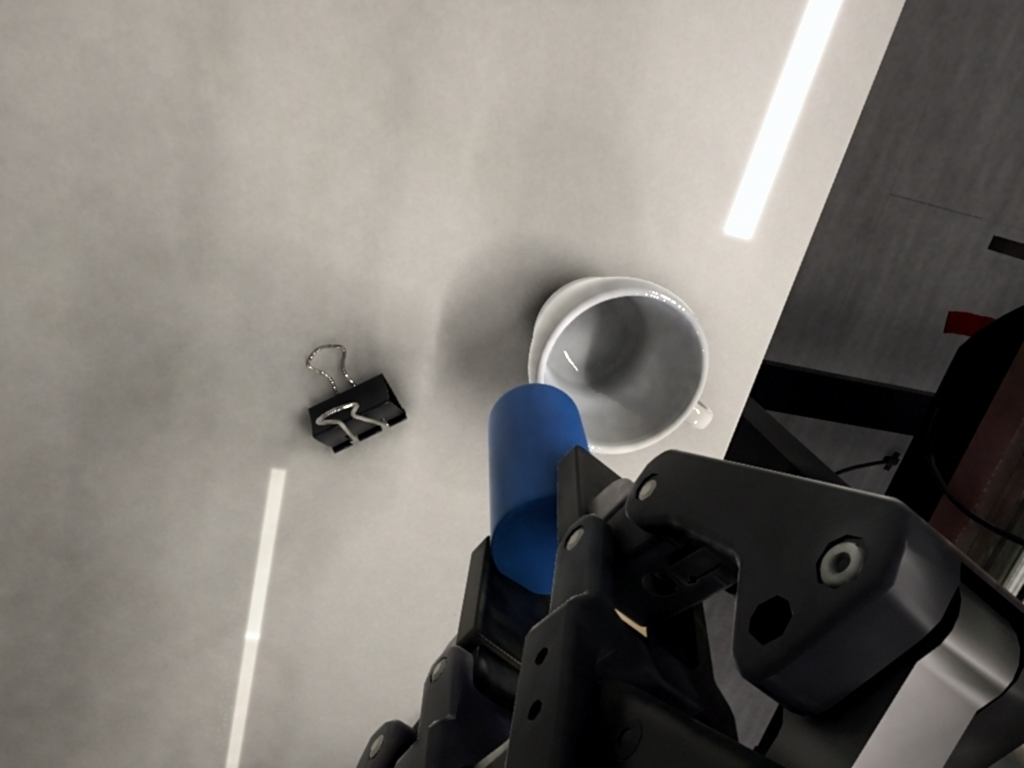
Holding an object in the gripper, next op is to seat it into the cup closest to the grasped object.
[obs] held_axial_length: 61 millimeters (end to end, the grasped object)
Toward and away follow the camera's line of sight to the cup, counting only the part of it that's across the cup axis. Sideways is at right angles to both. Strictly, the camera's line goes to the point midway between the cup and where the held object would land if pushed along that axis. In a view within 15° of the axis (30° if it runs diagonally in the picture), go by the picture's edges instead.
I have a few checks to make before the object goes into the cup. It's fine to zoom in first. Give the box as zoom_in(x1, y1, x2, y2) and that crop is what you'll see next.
zoom_in(270, 100, 840, 670)
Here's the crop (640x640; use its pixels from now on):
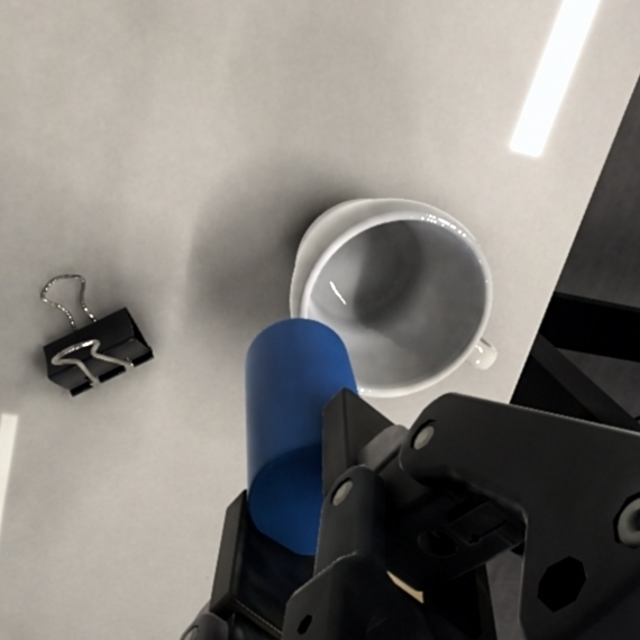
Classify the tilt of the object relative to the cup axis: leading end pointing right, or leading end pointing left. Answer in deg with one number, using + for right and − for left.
+7.0
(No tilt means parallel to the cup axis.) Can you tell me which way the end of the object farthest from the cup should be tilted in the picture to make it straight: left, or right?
Right
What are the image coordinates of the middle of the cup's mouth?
(397, 309)
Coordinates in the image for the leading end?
(296, 364)
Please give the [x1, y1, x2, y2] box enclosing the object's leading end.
[244, 317, 348, 408]
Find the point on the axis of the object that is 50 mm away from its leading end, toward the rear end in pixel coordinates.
(312, 471)
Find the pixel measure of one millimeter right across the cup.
3.3
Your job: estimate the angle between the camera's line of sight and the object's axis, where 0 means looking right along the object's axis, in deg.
28.9 degrees
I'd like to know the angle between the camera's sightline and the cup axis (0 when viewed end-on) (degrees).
29.8 degrees
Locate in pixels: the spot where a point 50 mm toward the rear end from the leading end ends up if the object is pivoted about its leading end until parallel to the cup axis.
(340, 465)
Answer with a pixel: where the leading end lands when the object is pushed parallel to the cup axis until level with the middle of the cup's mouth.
(284, 337)
